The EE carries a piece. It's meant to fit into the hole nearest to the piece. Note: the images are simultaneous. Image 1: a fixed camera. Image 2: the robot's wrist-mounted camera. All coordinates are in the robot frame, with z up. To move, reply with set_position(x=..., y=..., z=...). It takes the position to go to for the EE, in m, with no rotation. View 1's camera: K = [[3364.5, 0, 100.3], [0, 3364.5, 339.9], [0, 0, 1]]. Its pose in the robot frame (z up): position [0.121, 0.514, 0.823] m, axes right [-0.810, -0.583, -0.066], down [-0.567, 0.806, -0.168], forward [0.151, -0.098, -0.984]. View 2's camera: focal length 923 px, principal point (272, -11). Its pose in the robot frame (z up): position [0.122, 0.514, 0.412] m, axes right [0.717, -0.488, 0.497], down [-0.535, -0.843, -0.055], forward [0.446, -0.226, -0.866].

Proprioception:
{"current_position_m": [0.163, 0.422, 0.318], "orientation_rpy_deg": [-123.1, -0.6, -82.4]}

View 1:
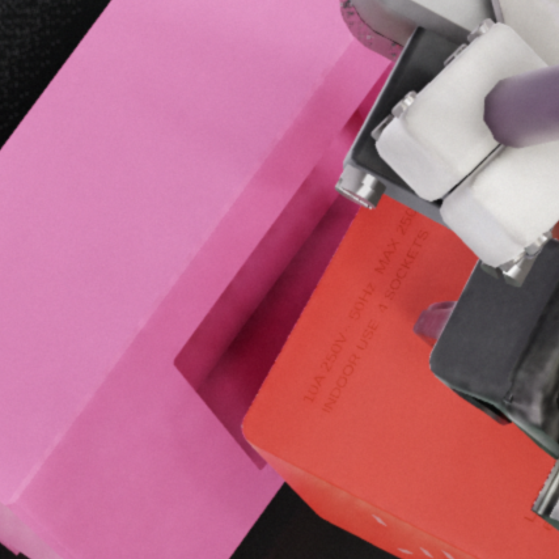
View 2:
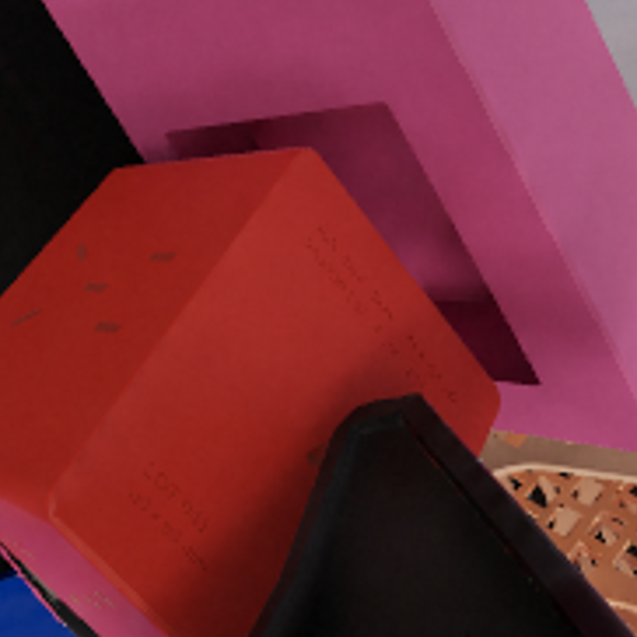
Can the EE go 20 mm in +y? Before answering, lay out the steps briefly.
Now at [0.163, 0.422, 0.318]
Move by [0.000, 0.020, 0.000]
x: 0.163 + 0.000 = 0.163
y: 0.422 + 0.020 = 0.442
z: 0.318 + 0.000 = 0.318
So: set_position(x=0.163, y=0.442, z=0.318)

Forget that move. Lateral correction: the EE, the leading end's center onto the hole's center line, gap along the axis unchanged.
set_position(x=0.164, y=0.419, z=0.320)
